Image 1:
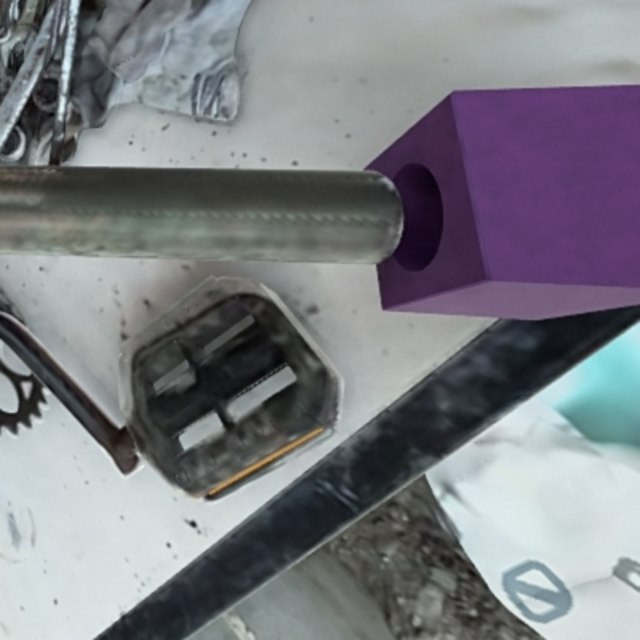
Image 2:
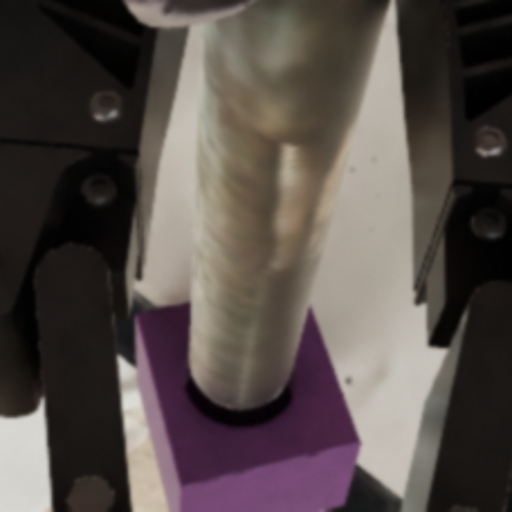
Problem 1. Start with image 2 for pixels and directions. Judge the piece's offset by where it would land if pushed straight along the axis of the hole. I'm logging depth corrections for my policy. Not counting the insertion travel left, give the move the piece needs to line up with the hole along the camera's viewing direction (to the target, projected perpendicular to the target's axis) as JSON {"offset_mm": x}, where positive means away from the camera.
{"offset_mm": 1.9}
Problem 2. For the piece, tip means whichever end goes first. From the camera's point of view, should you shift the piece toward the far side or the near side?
The far side
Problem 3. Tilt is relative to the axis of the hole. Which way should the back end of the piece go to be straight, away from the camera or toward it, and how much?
Away from the camera, 11.5 degrees.
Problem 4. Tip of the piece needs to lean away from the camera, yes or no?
No
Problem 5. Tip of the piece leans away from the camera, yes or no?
Yes
